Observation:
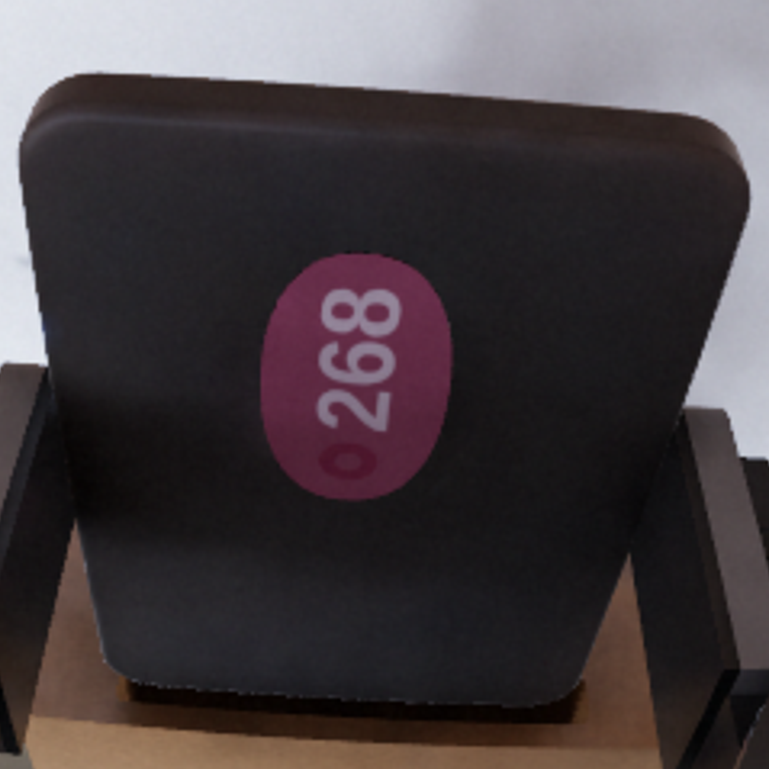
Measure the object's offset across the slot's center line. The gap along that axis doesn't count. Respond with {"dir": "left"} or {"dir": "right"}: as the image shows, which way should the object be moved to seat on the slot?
{"dir": "right"}

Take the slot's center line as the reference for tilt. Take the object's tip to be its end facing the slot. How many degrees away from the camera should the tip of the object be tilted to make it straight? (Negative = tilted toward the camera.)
-3°

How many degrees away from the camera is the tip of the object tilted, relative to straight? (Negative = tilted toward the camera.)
3°

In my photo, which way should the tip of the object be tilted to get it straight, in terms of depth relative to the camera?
Toward the camera
